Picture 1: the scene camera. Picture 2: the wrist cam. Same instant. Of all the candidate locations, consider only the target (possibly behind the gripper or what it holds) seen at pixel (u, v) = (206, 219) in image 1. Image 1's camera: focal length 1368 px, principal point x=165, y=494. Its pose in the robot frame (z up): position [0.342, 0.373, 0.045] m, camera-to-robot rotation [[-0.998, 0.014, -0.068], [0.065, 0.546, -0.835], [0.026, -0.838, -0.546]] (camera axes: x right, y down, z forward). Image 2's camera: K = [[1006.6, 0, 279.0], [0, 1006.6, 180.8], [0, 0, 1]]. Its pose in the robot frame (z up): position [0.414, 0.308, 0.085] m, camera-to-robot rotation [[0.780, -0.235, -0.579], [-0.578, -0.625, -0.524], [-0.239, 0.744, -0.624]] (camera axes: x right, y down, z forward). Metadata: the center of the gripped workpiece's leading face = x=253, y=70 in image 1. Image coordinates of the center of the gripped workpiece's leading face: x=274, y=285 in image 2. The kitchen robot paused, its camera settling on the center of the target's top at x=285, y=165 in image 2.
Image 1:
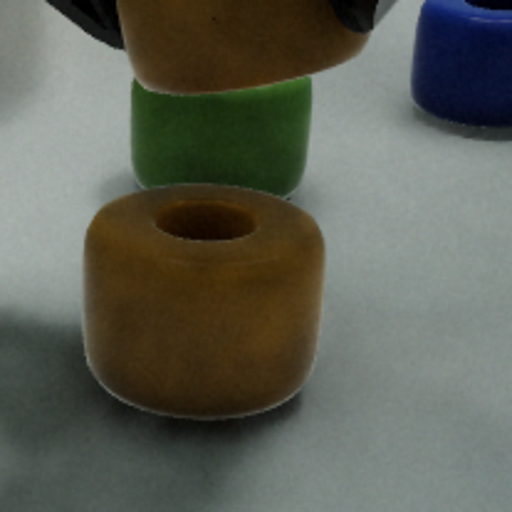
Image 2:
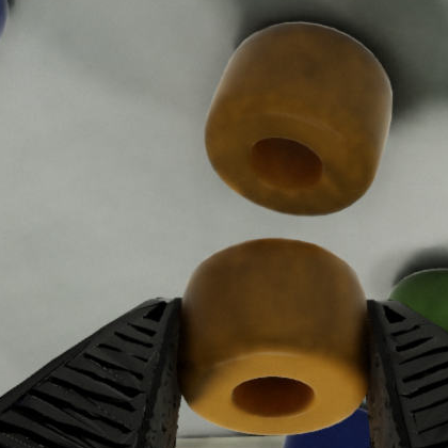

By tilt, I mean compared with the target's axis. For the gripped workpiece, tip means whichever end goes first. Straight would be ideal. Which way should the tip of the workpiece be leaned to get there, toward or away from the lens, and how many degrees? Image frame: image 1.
Away from the lens, 7°

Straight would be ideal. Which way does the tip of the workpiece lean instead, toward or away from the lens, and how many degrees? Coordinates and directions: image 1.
Toward the lens, 7°

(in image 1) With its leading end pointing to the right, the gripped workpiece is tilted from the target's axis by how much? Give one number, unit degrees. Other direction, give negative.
+12

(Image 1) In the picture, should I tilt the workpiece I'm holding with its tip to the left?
Yes

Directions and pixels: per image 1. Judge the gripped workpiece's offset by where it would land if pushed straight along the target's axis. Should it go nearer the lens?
Yes
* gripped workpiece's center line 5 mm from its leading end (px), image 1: x=247, y=25
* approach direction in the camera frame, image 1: [-0.03, 0.84, 0.55]
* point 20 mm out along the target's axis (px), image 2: x=251, y=270
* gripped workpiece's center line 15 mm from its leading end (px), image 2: x=273, y=372
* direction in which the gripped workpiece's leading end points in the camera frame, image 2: [0.01, -0.77, 0.64]
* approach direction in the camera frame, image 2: [0.24, -0.74, 0.62]
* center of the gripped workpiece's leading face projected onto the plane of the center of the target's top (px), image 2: x=295, y=216
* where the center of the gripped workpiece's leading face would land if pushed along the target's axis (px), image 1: x=246, y=185

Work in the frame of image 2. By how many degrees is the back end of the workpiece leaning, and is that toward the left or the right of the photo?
13°, toward the right.

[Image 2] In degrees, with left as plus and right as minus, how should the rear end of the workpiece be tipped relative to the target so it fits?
+13°
